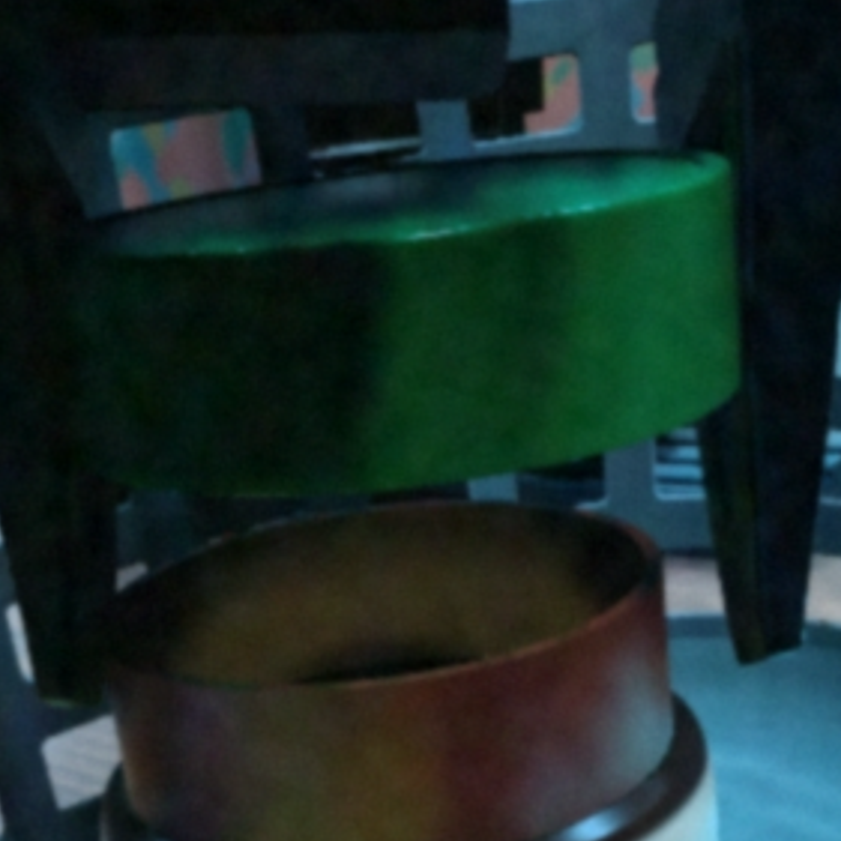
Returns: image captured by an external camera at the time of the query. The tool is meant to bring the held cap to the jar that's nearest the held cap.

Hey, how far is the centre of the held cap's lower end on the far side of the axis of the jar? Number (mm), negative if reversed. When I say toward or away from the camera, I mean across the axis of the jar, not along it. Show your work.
Bottom at [400, 404], jar at [376, 582]
Gap along the axis ≈ 17.5 mm
Pushed straight on, it lands at [420, 568]
Its miss has a component of 8.3 px away from the camera
Scale that way ≈ 2.92 px/mm
Offset = 8.3 / 2.92 = 2.8 mm
Final answer: 2.8
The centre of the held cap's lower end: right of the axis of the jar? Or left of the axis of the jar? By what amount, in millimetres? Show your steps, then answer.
Bottom at [400, 404], jar at [376, 582]
Gap along the axis ≈ 17.5 mm
Pushed straight on, it lands at [420, 568]
Its miss has a component of 45.5 px right
Scale that way ≈ 9.52 px/mm
Offset = 45.5 / 9.52 = 4.8 mm
Final answer: 4.8 mm right
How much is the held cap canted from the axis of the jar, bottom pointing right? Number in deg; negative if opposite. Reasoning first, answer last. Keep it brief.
Bottom at [400, 404]
20 mm back along its center line: [380, 200]
If it were straight, that would be at [377, 201]
The difference has a component of 3.3 px right
At about 10.31 px/mm, that's 3.3 / 10.31 = 0.3 mm
Its tail end leans asin(0.3 / 20) = 1° that way, so its bottom points left
Final answer: -1
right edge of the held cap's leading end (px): [732, 365]
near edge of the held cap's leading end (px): [416, 488]
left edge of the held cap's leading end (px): [75, 442]
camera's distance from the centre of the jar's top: 17.8 cm
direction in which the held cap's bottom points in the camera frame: [0.12, 0.91, 0.39]
